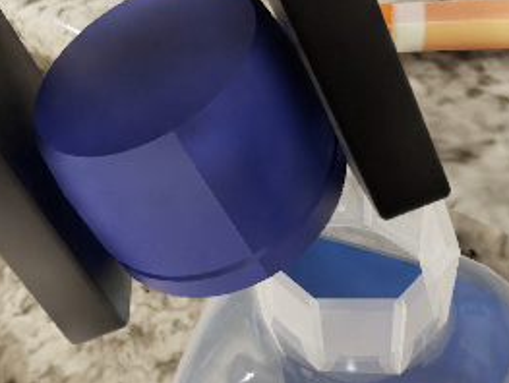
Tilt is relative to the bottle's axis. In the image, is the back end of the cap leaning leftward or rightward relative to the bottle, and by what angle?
Leftward, 12°
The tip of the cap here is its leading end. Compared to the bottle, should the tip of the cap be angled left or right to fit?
Left.
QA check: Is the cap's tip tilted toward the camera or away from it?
The tip is tilted 2° away from the camera.
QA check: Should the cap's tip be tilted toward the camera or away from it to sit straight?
The tip should be tilted 2° toward the camera.
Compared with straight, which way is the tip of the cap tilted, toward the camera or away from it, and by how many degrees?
Away from the camera, 2°
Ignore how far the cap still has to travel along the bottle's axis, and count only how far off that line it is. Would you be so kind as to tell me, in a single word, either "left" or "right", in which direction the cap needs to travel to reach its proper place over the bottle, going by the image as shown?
right
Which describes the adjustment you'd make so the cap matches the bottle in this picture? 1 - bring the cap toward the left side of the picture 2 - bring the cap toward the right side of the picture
2
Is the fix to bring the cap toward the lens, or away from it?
Toward the lens, 1.5 mm.
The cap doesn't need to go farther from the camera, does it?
No, it doesn't.
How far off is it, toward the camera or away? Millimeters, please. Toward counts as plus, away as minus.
-1.5 mm
